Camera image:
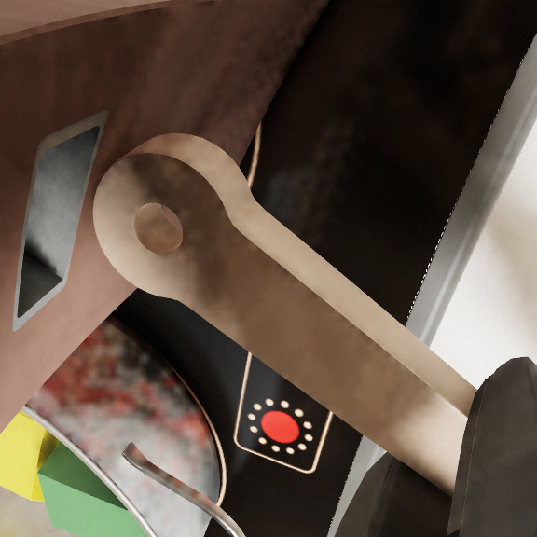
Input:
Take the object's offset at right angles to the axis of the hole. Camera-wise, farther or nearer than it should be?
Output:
Farther

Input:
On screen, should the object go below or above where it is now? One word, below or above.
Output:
below

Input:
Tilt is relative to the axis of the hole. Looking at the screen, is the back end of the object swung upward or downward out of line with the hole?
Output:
downward

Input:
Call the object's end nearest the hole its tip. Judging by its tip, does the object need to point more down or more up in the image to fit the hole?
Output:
down

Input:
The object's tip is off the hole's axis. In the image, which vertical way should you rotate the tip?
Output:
Down

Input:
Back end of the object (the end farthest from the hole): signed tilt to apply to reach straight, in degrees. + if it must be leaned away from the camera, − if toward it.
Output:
-10°

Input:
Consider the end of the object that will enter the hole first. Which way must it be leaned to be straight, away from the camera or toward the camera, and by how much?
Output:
Away from the camera, 10°
